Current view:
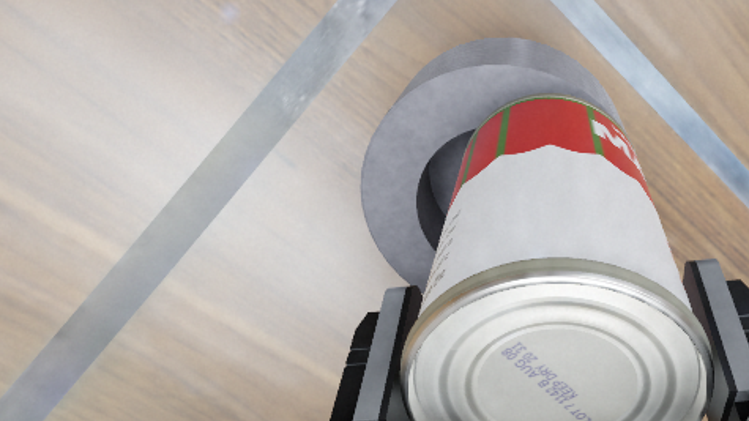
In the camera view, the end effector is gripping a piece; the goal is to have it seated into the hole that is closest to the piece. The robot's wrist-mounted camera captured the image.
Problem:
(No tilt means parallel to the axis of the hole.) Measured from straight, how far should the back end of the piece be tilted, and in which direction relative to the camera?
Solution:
2°, toward the camera
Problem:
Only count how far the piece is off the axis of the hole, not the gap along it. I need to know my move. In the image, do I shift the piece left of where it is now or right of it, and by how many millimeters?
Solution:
Left of it, 17.3 mm
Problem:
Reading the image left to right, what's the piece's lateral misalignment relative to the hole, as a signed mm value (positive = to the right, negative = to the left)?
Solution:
+17.3 mm
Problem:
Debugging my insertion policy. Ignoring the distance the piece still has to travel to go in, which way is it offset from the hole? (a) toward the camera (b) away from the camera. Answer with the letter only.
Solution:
a
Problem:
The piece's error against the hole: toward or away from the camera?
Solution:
Toward
